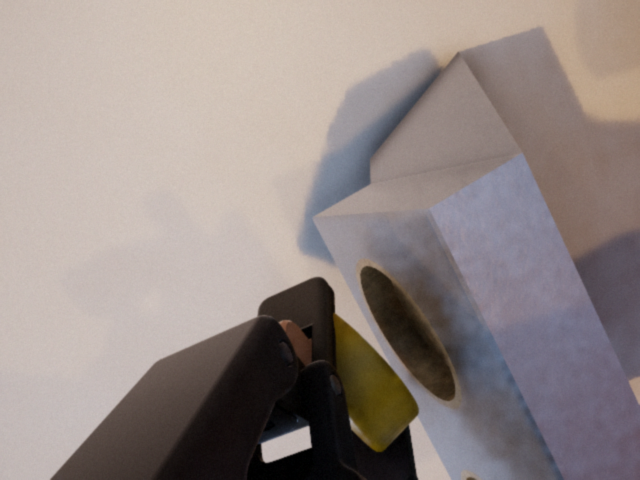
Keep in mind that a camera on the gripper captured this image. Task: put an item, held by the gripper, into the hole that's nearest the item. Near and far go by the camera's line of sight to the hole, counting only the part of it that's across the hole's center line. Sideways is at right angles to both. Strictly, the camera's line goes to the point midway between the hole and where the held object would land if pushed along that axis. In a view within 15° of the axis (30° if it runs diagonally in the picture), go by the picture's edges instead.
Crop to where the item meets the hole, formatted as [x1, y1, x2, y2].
[270, 170, 540, 440]
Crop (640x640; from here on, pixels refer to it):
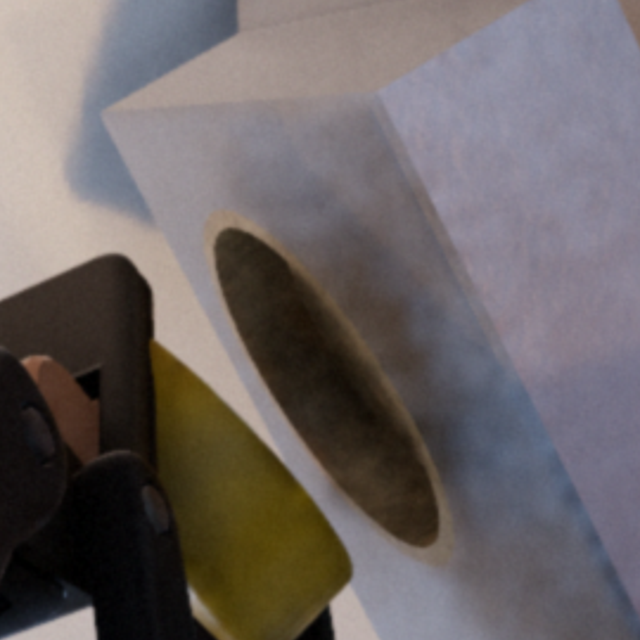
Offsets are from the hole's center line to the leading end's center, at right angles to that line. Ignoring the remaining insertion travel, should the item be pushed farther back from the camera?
No.
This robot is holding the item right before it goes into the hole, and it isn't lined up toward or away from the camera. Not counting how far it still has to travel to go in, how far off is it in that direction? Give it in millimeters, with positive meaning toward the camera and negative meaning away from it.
-7 mm
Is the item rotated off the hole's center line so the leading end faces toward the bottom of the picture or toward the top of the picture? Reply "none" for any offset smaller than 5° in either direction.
up
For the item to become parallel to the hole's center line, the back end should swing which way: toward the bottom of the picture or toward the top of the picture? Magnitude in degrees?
10.5° up
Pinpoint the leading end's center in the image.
(230, 441)
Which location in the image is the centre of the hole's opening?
(318, 386)
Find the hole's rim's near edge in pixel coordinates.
(365, 356)
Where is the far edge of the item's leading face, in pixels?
(209, 453)
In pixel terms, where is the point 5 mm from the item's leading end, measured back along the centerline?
(200, 470)
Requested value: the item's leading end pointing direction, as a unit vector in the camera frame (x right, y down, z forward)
[0.73, -0.64, 0.23]
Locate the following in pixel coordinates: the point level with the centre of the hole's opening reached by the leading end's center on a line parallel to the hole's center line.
(303, 393)
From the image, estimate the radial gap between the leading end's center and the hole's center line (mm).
7
